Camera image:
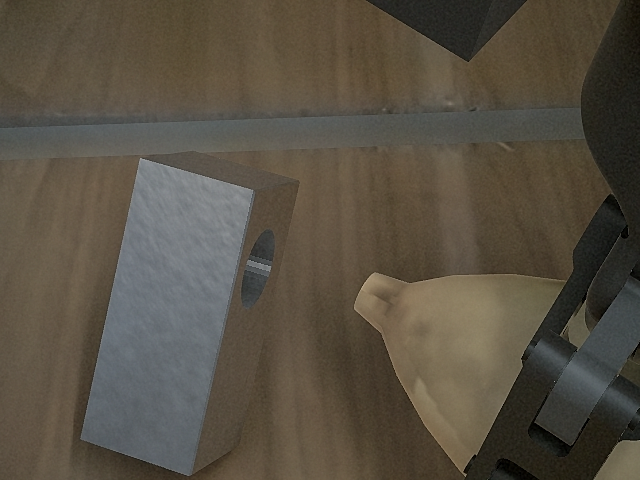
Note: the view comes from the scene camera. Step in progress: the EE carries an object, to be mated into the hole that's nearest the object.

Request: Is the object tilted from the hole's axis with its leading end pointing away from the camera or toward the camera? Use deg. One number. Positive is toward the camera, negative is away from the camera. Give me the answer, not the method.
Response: -1
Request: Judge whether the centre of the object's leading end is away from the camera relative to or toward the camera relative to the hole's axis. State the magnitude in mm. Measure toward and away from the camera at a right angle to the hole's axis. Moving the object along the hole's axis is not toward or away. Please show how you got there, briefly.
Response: Leading end at [362, 289], hole at [258, 268]
Gap along the axis ≈ 30.2 mm
Pushed straight in, it lands at [263, 260]
Its miss has a component of 2.7 px away from the camera
Scale that way ≈ 1.06 px/mm
Offset = 2.7 / 1.06 = 2.5 mm
Answer: 2.5 mm away
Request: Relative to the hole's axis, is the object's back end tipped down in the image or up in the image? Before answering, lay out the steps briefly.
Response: Leading end at [362, 289]
50 mm back along its center line: [518, 378]
If it were straight, that would be at [535, 340]
The difference has a component of 41.2 px down in the image
At about 3.7 px/mm, that's 41.2 / 3.7 = 11.1 mm
Its back end leans asin(11.1 / 50) = 13° that way, so its leading end points up in the image
Answer: down
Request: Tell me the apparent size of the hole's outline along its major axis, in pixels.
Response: 83
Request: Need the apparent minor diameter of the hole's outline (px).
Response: 25
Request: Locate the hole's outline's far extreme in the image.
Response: [269, 272]
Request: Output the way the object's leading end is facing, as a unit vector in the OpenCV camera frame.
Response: [-0.83, -0.47, 0.29]
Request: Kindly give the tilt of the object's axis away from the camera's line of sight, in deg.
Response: 75
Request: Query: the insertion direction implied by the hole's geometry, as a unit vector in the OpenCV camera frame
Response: [-0.92, -0.27, 0.27]
